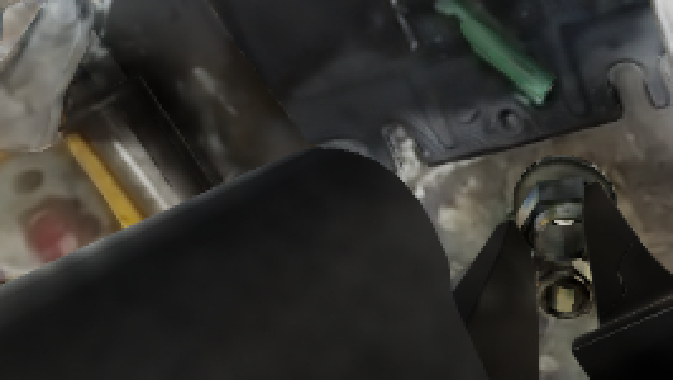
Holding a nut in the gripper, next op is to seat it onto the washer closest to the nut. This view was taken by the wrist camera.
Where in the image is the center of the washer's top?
(564, 207)
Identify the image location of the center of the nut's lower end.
(561, 208)
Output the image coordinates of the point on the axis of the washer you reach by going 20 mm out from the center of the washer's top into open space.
(551, 252)
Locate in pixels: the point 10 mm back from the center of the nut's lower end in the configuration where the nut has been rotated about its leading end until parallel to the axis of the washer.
(554, 230)
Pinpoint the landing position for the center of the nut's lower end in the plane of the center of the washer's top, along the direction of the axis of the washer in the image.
(565, 196)
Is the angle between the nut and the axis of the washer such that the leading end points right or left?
Left
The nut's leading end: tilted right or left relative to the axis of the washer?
Left
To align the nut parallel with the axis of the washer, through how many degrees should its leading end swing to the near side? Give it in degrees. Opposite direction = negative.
-11
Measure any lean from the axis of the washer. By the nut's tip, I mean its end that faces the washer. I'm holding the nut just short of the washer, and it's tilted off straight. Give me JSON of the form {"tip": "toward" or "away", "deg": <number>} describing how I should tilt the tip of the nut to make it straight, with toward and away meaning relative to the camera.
{"tip": "away", "deg": 11}
